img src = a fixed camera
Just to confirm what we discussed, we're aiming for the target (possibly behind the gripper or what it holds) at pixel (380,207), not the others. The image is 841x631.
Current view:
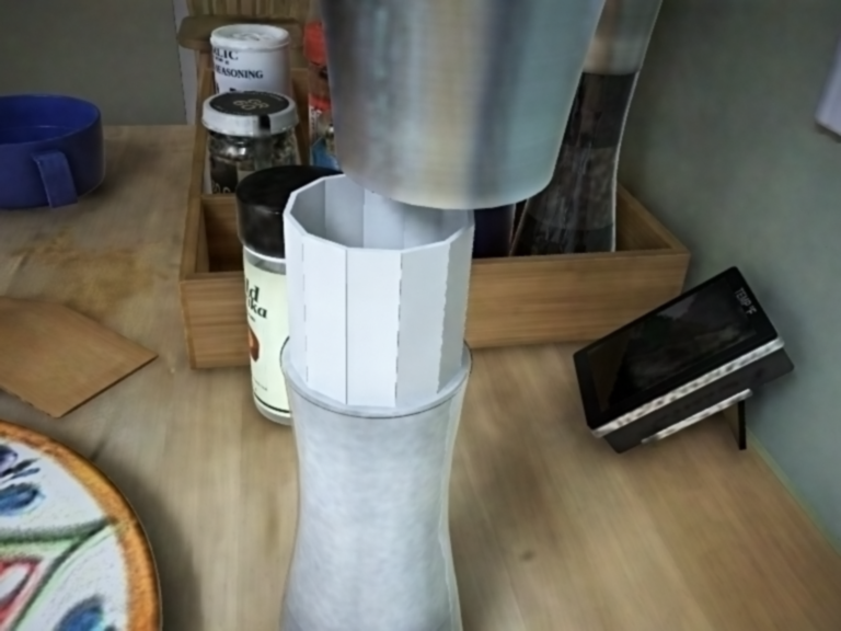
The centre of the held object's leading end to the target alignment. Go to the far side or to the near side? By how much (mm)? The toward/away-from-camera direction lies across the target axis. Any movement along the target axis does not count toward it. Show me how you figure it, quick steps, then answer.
Lower end at x=444, y=159, target at x=380, y=207
Gap along the axis ≈ 9.7 mm
Pushed straight on, it lands at x=441, y=199
Its miss has a component of 11.0 px to the far side
Scale that way ≈ 1.87 px/mm
Offset = 11.0 / 1.87 = 5.9 mm
Answer: near side, 5.9 mm
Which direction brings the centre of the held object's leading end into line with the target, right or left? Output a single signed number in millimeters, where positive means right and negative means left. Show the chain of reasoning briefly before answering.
Lower end at x=444, y=159, target at x=380, y=207
Gap along the axis ≈ 9.7 mm
Pushed straight on, it lands at x=441, y=199
Its miss has a component of 60.3 px right
Scale that way ≈ 4.47 px/mm
Offset = 60.3 / 4.47 = 13.5 mm
Answer: -13.5
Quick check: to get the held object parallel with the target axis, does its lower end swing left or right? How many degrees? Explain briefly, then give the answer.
Lower end at x=444, y=159
30 mm back along its center line: x=457, y=18
If it were straight, that would be at x=454, y=16
The difference has a component of 2.3 px right
At about 5.03 px/mm, that's 2.3 / 5.03 = 0.5 mm
Its top leans asin(0.5 / 30) = 1° that way, so its lower end points left
Answer: right, 1°
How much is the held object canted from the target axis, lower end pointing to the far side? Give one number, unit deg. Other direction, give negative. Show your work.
Lower end at x=444, y=159
30 mm back along its center line: x=457, y=18
If it were straight, that would be at x=454, y=16
The difference has a component of 1.5 px to the near side
At about 1.09 px/mm, that's 1.5 / 1.09 = 1.4 mm
Its top leans asin(1.4 / 30) = 3° that way, so its lower end points to the far side
Answer: 3
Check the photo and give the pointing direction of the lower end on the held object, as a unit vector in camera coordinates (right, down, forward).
[-0.07, 0.81, 0.58]
